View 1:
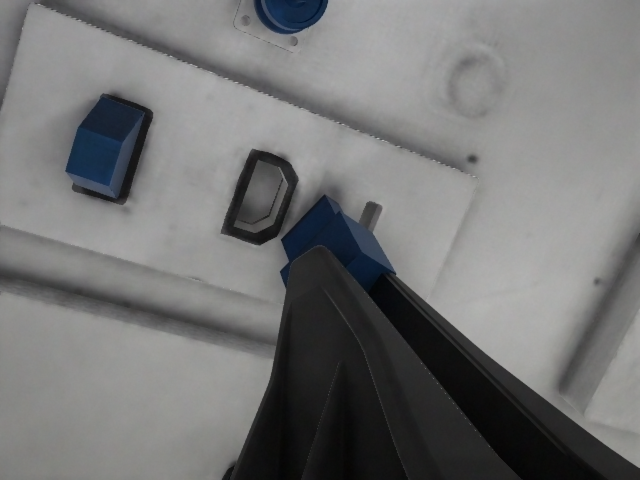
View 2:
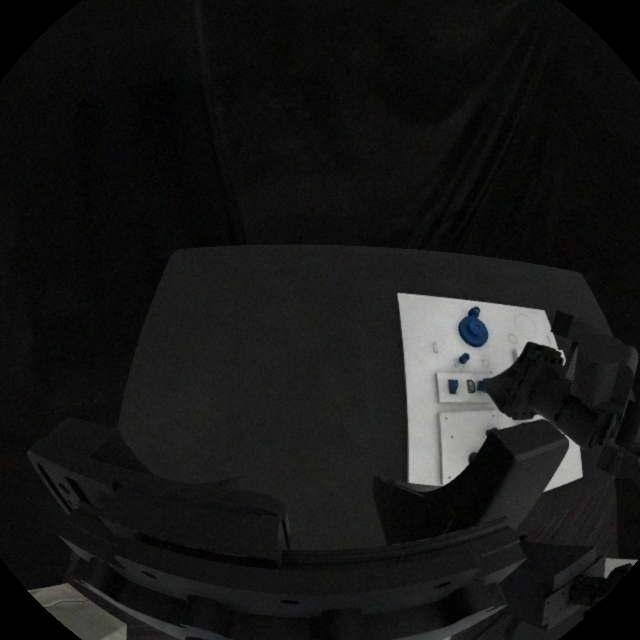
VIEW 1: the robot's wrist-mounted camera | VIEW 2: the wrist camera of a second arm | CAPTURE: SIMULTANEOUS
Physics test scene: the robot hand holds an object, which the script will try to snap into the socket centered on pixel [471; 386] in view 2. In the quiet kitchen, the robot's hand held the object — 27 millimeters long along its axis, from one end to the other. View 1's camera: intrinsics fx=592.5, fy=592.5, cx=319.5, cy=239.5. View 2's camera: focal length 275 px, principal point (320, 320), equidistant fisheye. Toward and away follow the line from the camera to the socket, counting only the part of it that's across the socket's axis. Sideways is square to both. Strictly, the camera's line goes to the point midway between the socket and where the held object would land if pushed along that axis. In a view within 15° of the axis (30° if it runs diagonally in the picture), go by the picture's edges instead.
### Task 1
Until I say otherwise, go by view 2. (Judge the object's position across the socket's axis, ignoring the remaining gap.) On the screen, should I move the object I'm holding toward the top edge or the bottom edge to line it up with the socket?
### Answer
top

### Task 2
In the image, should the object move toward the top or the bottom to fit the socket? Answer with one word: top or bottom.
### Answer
top

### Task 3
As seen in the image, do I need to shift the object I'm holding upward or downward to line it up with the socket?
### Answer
upward

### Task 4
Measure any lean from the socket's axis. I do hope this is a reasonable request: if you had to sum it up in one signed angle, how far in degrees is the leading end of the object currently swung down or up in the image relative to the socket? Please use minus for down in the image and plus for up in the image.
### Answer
+21°

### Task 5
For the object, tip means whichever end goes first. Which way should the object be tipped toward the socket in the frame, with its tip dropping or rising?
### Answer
dropping

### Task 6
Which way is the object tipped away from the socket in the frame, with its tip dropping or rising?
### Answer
rising

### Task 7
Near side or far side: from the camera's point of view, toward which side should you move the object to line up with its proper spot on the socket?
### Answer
Near side

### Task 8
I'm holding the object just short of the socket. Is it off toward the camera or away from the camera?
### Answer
It's off away from the camera.
